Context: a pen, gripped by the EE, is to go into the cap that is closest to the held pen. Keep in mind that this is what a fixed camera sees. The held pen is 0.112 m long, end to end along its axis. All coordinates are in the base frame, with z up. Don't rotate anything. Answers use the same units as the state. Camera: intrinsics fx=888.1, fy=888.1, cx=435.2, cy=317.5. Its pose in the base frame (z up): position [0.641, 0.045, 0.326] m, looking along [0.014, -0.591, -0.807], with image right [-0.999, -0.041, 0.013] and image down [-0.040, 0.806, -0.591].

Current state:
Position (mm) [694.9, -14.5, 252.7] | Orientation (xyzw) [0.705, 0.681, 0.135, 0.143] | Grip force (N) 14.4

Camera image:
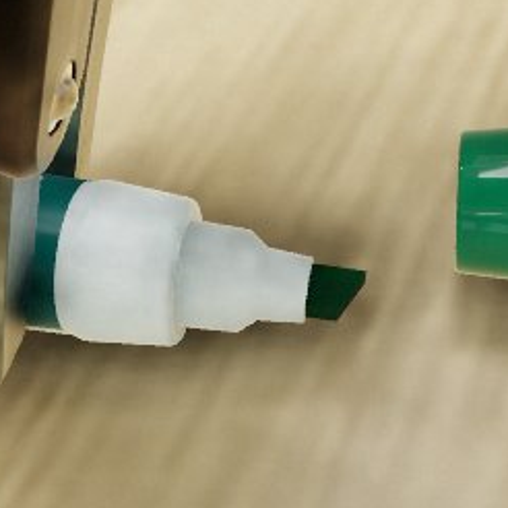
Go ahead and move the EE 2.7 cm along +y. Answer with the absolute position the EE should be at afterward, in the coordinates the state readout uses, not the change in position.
[694.9, 12.5, 252.7]
